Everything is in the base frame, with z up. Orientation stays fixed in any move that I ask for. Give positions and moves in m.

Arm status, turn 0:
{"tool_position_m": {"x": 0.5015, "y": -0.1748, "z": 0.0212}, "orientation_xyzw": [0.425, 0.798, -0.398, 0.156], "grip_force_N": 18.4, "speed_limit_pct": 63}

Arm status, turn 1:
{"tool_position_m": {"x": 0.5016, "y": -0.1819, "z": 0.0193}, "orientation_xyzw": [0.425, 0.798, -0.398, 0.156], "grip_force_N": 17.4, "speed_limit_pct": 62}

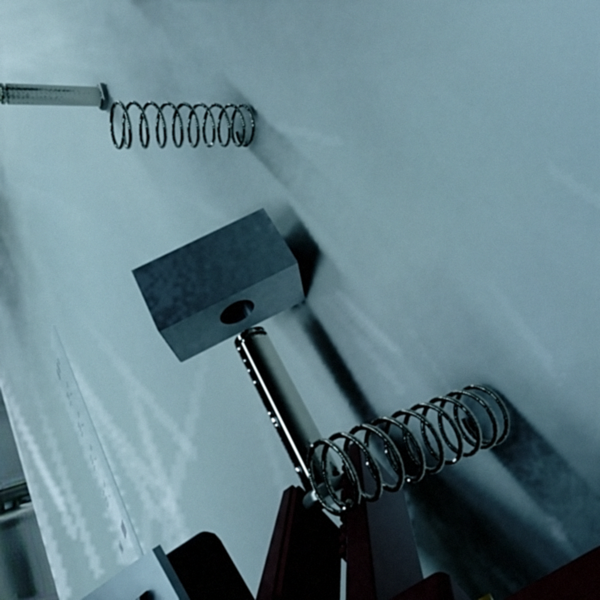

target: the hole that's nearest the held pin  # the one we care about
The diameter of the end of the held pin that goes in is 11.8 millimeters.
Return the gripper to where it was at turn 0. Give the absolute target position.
{"x": 0.5015, "y": -0.1748, "z": 0.0212}
